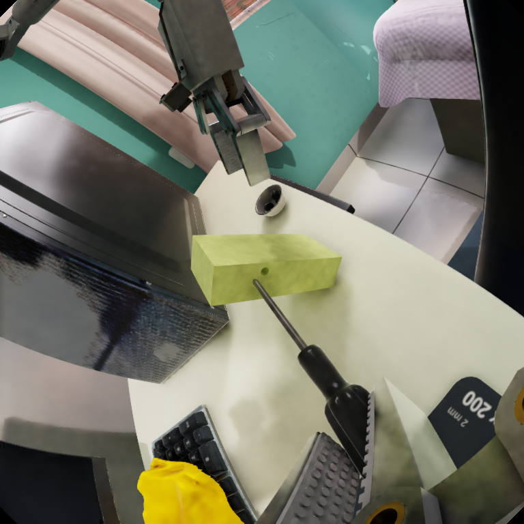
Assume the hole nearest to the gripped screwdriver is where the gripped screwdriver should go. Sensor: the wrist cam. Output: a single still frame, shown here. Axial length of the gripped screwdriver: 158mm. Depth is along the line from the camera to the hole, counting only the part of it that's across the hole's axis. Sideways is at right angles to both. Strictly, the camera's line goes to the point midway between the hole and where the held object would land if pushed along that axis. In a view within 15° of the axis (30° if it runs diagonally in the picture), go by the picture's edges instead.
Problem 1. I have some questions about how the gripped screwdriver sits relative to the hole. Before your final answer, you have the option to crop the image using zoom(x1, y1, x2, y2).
zoom(210, 230, 310, 330)
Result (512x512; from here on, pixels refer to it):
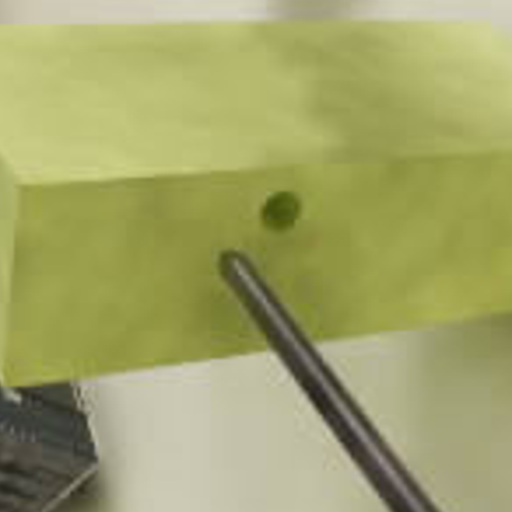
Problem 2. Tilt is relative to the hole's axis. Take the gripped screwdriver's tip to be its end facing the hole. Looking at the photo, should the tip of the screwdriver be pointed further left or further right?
It should be pointed further left.
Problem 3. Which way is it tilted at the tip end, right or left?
right
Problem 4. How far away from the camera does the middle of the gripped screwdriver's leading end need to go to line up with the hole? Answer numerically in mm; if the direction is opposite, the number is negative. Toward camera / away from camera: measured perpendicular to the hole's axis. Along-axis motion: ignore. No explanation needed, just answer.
6
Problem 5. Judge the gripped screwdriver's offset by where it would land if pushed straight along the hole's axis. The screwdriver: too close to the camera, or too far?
Too close
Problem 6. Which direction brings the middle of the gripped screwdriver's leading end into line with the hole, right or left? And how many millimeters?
right, 8 mm
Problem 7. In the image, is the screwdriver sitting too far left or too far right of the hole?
Left
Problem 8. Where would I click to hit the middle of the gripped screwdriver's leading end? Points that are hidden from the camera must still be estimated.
x=213, y=239
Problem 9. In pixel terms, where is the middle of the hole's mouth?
x=280, y=212
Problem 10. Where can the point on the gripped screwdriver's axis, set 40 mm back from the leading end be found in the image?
x=369, y=450
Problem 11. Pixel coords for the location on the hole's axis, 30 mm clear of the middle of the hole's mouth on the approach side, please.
x=415, y=338
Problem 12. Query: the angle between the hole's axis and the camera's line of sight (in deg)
41°
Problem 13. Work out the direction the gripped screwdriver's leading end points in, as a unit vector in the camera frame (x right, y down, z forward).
[-0.41, -0.47, 0.78]
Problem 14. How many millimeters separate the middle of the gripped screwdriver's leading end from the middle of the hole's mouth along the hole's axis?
2 mm
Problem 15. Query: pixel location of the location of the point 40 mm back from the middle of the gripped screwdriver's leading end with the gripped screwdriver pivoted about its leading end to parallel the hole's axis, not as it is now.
x=395, y=431
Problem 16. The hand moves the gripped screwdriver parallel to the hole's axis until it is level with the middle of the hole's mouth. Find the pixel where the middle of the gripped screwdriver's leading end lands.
x=206, y=231
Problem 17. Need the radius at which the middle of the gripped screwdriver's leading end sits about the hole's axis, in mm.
10 mm
